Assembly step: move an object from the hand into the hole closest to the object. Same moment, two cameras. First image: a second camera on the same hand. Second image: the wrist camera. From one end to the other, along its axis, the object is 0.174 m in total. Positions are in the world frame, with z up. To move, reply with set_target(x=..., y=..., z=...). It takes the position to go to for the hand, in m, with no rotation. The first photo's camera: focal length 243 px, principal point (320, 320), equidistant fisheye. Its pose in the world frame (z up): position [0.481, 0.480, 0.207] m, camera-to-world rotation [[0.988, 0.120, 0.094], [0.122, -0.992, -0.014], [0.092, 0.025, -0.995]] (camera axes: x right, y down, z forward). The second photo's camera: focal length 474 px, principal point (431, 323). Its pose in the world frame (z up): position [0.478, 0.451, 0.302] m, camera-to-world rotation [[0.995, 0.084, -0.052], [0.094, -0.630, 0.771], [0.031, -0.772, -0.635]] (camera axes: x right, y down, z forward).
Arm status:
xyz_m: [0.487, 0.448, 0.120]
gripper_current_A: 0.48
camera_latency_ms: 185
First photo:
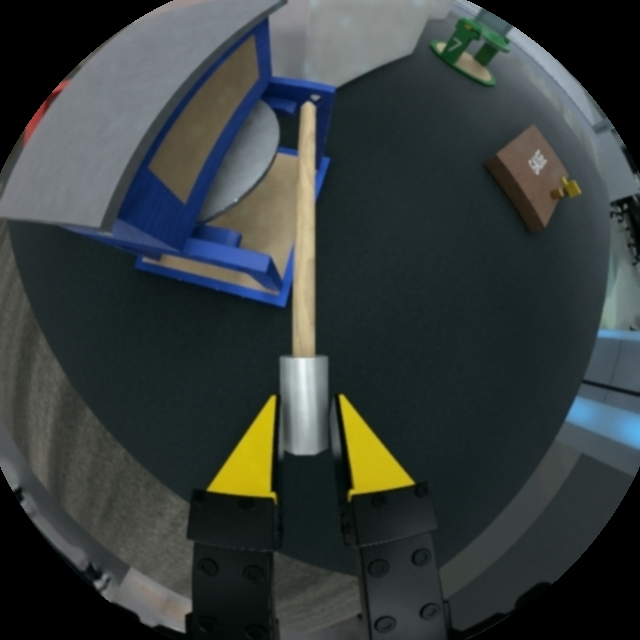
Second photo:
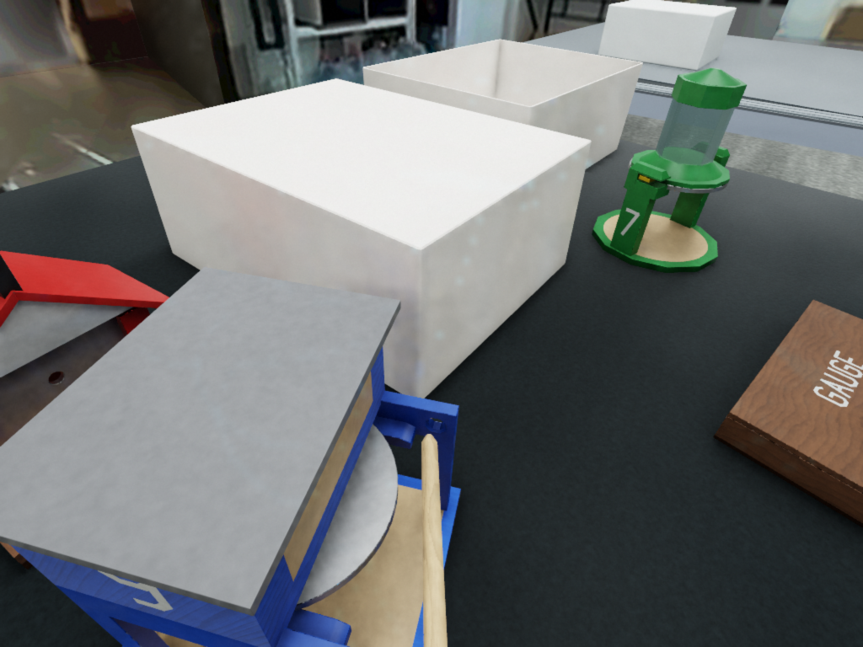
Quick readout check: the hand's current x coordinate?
0.487
